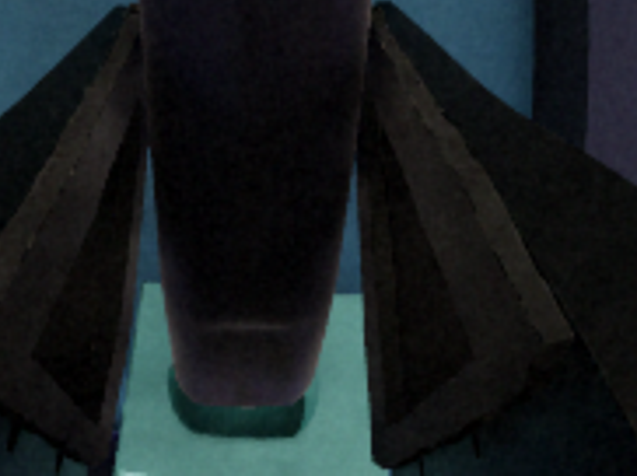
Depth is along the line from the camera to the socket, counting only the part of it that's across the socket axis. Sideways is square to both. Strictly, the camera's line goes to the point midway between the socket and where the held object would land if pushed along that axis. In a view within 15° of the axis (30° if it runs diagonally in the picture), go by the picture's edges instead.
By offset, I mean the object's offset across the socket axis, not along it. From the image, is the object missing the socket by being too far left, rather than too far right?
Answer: Yes
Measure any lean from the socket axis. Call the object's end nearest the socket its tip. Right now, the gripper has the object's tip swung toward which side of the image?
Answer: Right
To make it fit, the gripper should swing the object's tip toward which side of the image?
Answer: Left
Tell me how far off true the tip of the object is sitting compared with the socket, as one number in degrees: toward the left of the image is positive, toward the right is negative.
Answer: -10°
